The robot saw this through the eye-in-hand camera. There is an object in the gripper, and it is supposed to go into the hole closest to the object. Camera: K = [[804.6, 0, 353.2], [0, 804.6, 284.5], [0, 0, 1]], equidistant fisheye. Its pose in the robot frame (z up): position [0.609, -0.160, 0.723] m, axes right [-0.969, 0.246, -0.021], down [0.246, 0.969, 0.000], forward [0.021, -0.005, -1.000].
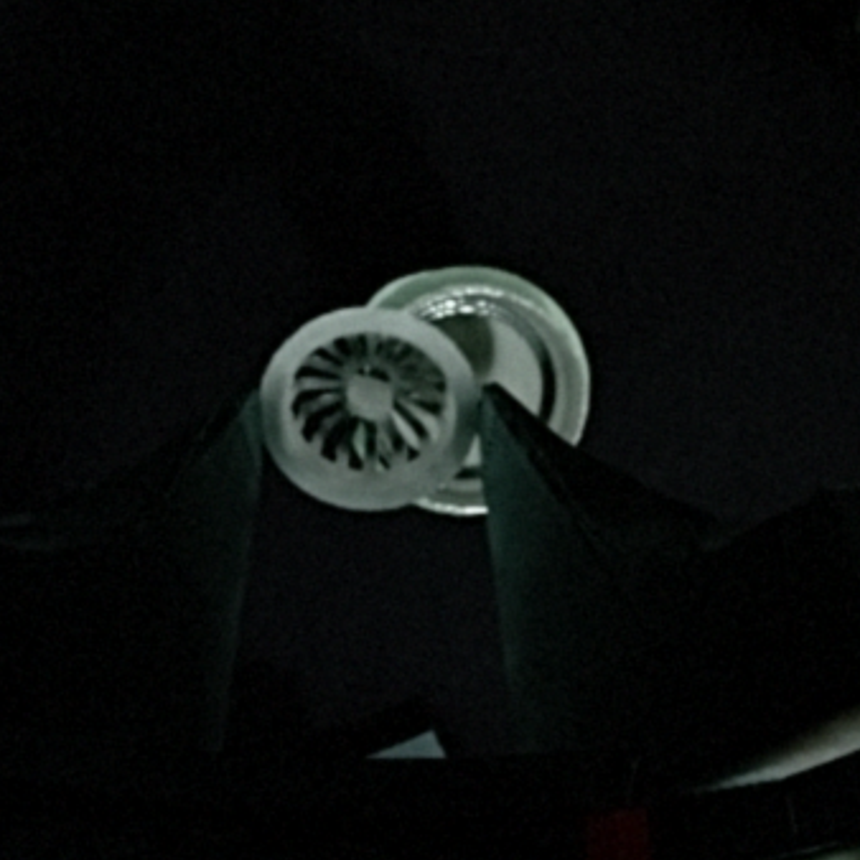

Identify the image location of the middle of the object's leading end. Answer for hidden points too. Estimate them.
(371, 381)

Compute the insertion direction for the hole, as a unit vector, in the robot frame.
[0.00, 0.00, -1.00]

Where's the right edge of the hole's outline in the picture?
(582, 400)

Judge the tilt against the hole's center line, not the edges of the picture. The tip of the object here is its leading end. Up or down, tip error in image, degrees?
Up 16°

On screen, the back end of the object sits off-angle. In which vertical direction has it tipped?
Down

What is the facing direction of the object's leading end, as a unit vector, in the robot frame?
[-0.10, -0.25, -0.96]

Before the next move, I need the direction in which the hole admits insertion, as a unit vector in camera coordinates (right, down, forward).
[0.02, 0.00, 1.00]

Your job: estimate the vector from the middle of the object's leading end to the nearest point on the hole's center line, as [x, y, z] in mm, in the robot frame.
[-21.0, 11.1, 0.0]

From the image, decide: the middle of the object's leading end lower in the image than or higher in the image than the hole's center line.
Higher

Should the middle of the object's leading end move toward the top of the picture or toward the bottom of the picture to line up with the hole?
Down

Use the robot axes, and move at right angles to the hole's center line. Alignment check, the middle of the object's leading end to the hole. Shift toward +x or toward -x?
-x

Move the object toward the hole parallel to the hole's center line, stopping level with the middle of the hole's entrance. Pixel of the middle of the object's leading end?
(371, 377)

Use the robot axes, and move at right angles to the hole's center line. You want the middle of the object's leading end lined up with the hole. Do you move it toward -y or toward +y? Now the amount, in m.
+y, 0.0111 m

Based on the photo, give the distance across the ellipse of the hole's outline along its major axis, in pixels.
217 px

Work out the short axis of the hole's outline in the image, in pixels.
209 px

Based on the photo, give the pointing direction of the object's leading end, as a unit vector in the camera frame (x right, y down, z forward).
[0.05, -0.27, 0.96]

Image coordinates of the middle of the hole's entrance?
(476, 402)
